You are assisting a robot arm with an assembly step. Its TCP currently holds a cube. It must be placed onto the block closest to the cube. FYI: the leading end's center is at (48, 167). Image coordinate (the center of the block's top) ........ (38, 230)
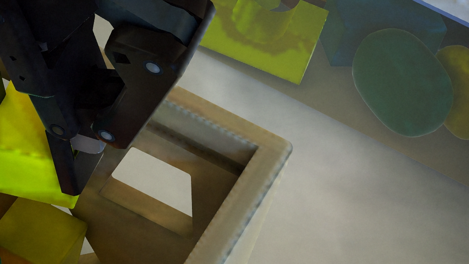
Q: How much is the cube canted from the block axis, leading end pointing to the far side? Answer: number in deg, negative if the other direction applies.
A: 10
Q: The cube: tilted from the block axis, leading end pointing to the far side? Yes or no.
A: yes
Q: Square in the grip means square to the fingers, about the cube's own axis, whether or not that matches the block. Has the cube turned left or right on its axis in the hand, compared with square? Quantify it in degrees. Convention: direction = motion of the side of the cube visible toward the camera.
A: 6 degrees right
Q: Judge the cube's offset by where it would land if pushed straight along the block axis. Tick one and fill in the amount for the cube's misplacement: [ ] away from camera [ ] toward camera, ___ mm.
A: Toward camera, 5.0 mm
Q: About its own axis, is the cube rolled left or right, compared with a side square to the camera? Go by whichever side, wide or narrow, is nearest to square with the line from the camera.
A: left
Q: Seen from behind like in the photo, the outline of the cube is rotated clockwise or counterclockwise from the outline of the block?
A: counterclockwise
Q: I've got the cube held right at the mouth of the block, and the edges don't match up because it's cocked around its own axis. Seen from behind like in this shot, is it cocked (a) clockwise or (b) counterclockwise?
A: b
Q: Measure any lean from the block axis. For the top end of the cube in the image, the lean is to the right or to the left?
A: left
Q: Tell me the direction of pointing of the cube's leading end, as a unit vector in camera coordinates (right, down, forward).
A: [0.04, 0.59, 0.81]
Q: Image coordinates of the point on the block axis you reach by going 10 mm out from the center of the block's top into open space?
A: (42, 213)
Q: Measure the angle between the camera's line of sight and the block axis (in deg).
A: 41
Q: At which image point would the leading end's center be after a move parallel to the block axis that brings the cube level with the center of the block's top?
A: (31, 239)
